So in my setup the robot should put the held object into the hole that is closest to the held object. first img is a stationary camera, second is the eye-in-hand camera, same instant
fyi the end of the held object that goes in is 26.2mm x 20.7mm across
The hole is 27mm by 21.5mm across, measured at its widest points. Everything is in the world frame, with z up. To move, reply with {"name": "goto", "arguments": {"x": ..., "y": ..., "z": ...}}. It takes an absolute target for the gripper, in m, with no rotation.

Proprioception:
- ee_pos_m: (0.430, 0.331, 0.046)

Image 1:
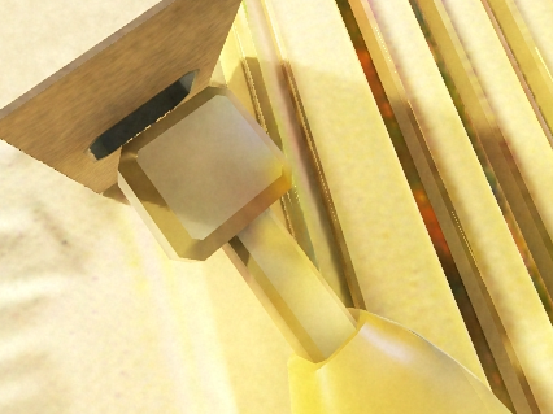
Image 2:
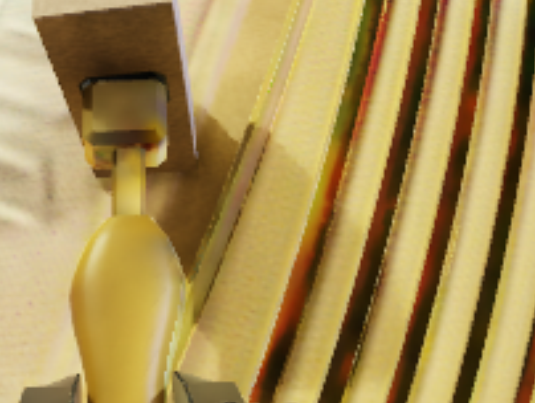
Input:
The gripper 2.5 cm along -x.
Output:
{"name": "goto", "arguments": {"x": 0.405, "y": 0.331, "z": 0.046}}
